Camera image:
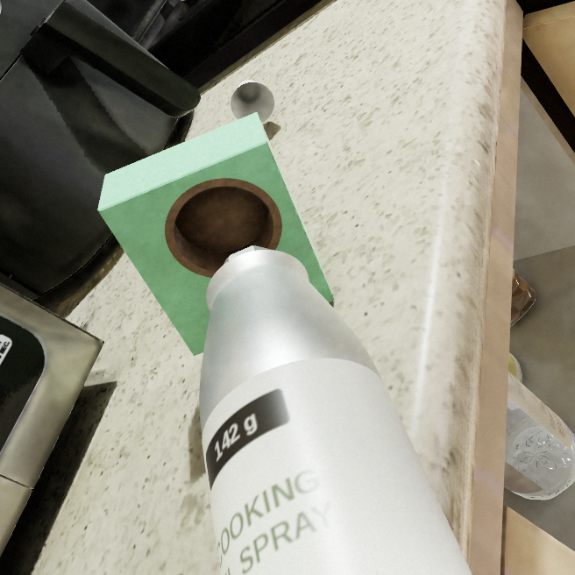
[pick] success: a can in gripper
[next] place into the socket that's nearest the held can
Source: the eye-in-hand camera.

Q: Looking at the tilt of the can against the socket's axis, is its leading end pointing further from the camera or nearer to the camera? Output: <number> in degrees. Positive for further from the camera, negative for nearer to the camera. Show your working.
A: Leading end at (252, 273)
50 mm back along its center line: (284, 378)
If it were straight, that would be at (271, 371)
The difference has a component of 9.8 px further from the camera
At about 2.45 px/mm, that's 9.8 / 2.45 = 4.0 mm
Its back end leans asin(4.0 / 50) = 5° that way, so its leading end points nearer to the camera
Answer: -5
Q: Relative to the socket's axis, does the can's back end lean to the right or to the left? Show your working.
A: Leading end at (252, 273)
50 mm back along its center line: (284, 378)
If it were straight, that would be at (271, 371)
The difference has a component of 11.3 px to the right
At about 3.42 px/mm, that's 11.3 / 3.42 = 3.3 mm
Its back end leans asin(3.3 / 50) = 4° that way, so its leading end points to the left
Answer: Right
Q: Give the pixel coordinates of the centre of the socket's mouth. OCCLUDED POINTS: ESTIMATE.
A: (224, 230)
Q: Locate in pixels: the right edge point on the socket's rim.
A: (273, 222)
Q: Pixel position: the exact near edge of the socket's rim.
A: (216, 186)
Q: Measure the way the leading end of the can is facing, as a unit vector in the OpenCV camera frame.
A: [-0.25, -0.58, 0.77]
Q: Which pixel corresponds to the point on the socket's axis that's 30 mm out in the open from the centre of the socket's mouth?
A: (230, 273)
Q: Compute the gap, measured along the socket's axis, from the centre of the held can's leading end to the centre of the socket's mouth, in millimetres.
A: 33.5
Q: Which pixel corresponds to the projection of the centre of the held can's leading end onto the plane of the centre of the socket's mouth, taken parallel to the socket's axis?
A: (243, 225)
